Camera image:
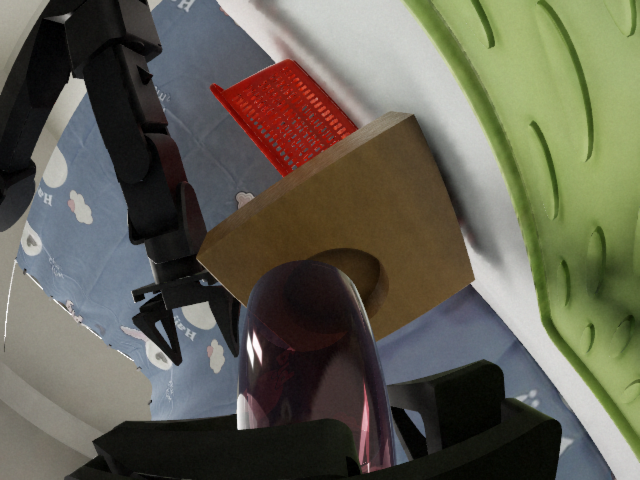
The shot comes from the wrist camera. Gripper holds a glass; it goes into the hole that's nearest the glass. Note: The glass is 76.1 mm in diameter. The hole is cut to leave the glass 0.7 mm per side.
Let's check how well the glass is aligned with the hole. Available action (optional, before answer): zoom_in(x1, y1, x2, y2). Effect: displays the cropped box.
zoom_in(180, 150, 490, 460)
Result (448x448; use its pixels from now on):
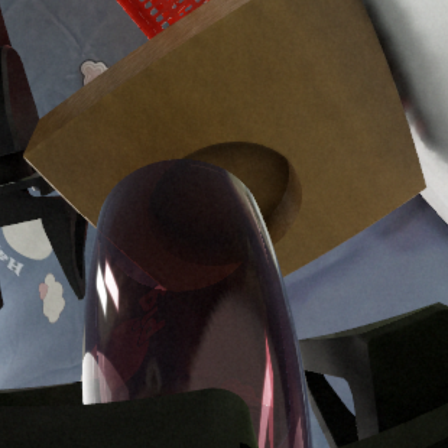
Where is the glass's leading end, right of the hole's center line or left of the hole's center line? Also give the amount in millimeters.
left, 25 mm
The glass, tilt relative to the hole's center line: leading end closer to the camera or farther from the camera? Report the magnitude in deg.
farther, 9°
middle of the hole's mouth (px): (227, 210)
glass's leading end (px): (180, 234)
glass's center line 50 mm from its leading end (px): (186, 308)
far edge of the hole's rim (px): (236, 262)
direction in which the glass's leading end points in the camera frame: [-0.09, -0.32, 0.94]
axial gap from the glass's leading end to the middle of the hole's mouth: 12 mm
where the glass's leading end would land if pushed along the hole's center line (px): (177, 218)
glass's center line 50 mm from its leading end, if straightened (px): (194, 321)
